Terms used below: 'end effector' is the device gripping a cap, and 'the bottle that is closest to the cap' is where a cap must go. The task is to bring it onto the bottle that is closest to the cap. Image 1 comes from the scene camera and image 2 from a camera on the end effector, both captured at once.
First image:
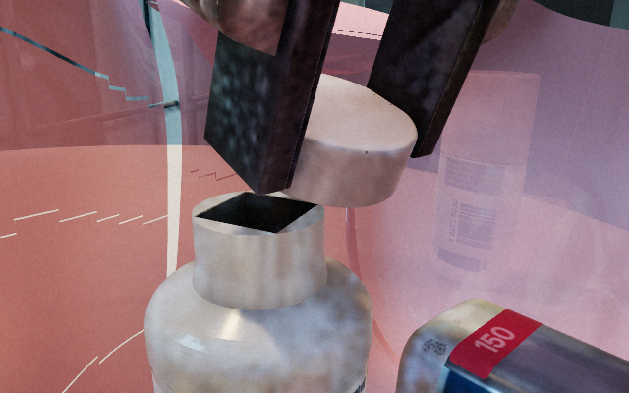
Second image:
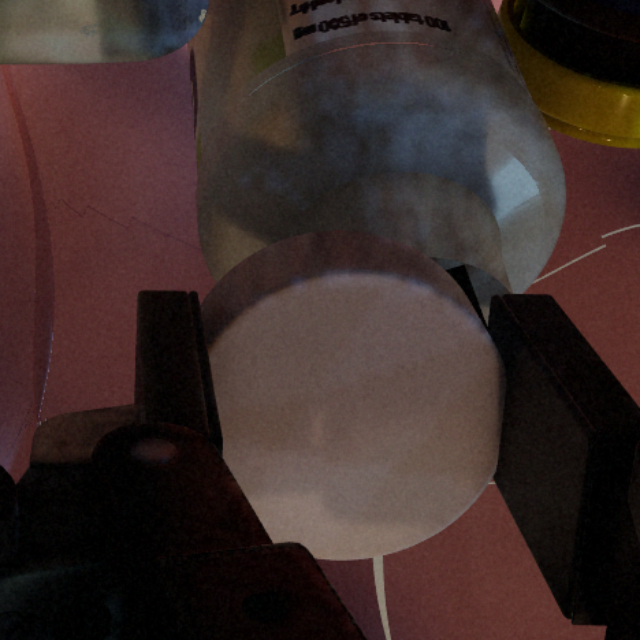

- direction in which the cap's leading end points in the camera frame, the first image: [-0.26, 0.80, 0.54]
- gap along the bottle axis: 11.8 mm
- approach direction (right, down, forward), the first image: [-0.01, 0.95, 0.31]
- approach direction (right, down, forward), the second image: [0.01, -0.63, 0.78]
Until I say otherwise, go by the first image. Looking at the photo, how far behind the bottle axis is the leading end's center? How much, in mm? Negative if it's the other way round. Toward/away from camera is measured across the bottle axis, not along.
2.9
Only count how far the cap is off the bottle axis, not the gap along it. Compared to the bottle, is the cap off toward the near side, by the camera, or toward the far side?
Toward the far side, 2.9 mm.
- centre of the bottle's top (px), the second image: (407, 339)
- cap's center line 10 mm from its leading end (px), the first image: (329, 117)
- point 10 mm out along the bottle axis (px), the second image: (420, 394)
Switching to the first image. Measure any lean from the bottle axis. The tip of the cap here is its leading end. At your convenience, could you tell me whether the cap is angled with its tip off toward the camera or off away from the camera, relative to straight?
Away
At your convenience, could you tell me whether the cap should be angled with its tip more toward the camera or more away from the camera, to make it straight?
Toward
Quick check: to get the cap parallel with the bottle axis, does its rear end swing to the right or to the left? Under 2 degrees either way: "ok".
left
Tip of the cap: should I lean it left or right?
Right.
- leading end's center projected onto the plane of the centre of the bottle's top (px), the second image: (321, 307)
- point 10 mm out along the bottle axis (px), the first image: (258, 167)
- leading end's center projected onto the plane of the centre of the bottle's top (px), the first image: (316, 205)
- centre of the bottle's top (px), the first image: (259, 209)
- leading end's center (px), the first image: (317, 156)
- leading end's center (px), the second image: (332, 372)
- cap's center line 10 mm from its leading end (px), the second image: (344, 409)
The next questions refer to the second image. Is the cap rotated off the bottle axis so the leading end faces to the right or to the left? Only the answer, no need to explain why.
left
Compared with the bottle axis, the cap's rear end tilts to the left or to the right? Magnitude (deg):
right, 4 degrees
